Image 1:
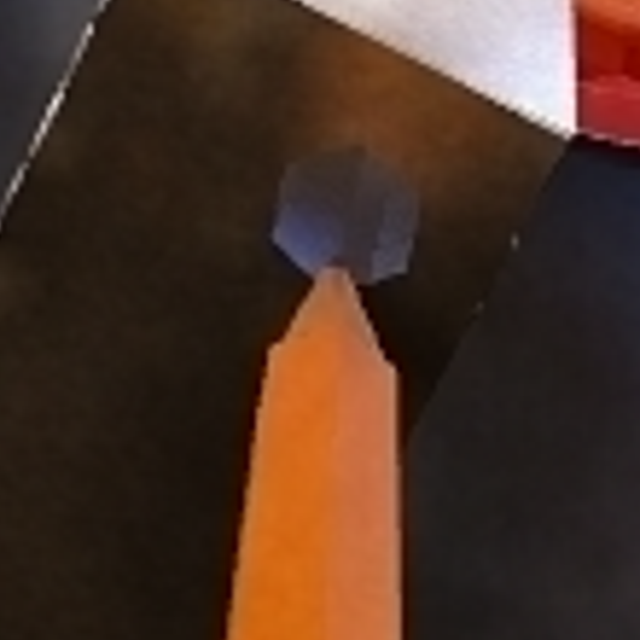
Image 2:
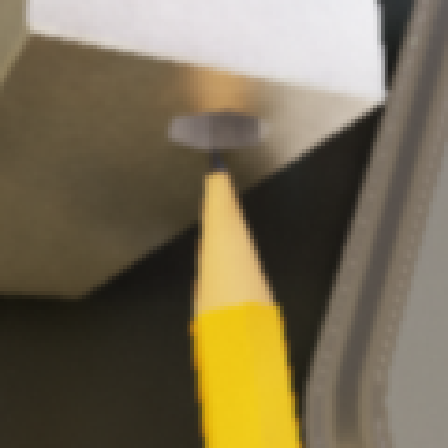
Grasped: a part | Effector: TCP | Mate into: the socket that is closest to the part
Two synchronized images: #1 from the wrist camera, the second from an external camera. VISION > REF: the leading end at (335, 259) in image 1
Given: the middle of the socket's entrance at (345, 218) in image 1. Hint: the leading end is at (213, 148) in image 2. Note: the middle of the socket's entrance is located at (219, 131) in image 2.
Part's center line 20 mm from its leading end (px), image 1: (324, 433)
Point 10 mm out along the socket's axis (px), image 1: (324, 300)
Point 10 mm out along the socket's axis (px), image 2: (221, 237)
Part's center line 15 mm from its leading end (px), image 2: (233, 304)
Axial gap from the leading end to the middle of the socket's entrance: 0.7 mm
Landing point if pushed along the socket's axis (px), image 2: (213, 141)
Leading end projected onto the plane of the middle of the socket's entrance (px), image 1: (336, 254)
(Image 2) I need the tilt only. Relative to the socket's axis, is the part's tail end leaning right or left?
Right
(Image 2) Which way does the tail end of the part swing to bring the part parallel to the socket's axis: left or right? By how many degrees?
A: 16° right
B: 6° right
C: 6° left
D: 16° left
C
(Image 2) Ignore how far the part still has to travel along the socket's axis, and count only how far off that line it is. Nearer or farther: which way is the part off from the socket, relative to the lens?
Farther
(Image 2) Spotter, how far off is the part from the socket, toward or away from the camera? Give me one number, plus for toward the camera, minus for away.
-2.5 mm
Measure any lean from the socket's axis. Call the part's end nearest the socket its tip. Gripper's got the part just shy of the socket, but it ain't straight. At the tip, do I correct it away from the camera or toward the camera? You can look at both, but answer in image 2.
Toward
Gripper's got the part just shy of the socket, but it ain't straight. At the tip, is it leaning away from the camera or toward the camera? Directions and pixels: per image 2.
Away
